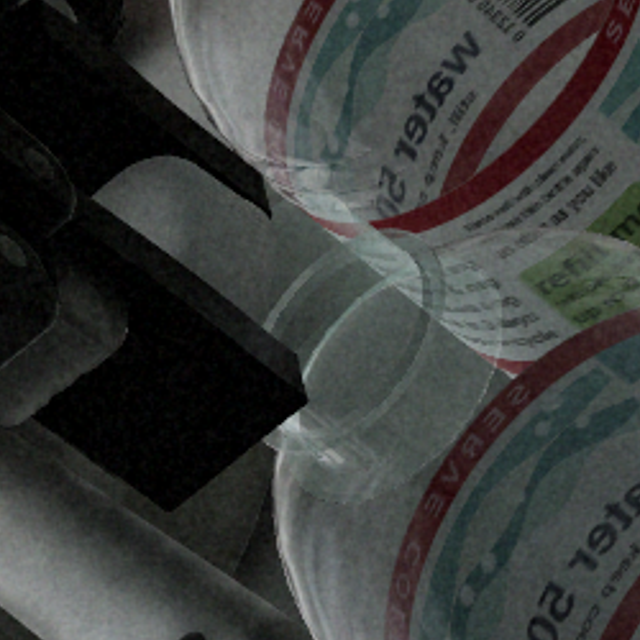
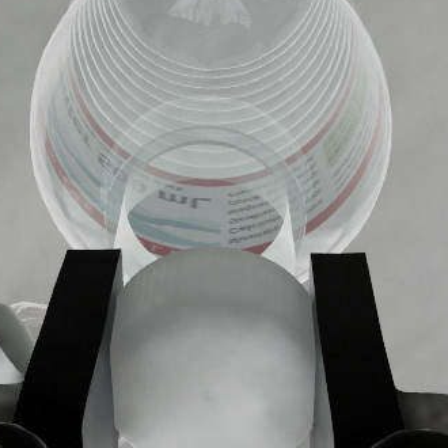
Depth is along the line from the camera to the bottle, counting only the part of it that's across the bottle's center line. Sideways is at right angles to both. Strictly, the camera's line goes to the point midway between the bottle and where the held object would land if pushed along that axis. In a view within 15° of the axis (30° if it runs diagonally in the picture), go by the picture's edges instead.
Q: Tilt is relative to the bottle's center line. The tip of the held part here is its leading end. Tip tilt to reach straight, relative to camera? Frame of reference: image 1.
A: 2° away from the camera.

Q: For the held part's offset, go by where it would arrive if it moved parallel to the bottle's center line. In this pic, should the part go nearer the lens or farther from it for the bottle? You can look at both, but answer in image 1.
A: Nearer

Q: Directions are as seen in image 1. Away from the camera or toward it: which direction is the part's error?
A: Away from the camera.

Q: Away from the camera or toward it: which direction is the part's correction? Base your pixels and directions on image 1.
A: Toward the camera.

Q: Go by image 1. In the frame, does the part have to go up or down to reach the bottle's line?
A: It has to go up in the frame.

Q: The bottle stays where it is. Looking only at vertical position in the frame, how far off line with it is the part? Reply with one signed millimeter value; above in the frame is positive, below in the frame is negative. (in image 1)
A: -8.0 mm

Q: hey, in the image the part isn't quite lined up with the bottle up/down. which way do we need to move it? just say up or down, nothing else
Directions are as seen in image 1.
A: up

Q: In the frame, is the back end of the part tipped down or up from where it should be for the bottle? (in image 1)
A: down

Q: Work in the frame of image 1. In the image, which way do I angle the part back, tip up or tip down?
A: Tip down
